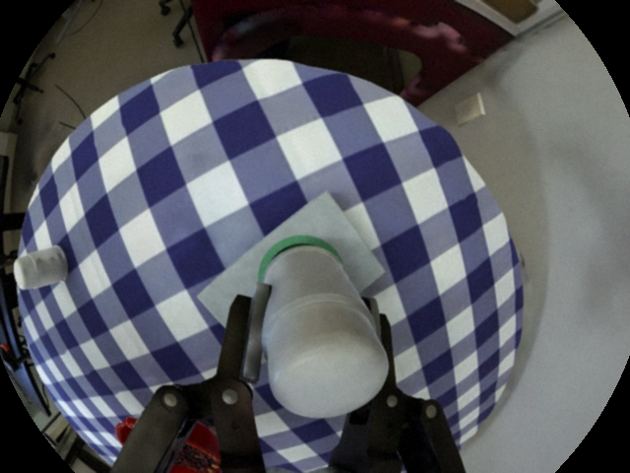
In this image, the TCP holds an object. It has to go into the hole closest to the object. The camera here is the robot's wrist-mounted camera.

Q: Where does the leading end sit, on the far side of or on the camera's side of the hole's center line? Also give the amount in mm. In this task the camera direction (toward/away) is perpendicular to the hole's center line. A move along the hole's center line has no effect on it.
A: camera's side, 3.3 mm
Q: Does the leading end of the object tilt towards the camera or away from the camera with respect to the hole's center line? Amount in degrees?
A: towards, 6°
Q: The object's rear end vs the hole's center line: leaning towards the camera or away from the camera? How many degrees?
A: away, 6°
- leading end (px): (305, 287)
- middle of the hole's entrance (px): (302, 279)
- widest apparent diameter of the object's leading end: 86 px
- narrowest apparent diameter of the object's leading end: 78 px
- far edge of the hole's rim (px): (310, 310)
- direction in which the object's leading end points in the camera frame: [-0.14, -0.19, 0.97]
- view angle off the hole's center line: 16°
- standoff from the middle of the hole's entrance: 27.7 mm
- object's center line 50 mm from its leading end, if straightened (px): (319, 336)
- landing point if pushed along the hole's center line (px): (301, 274)
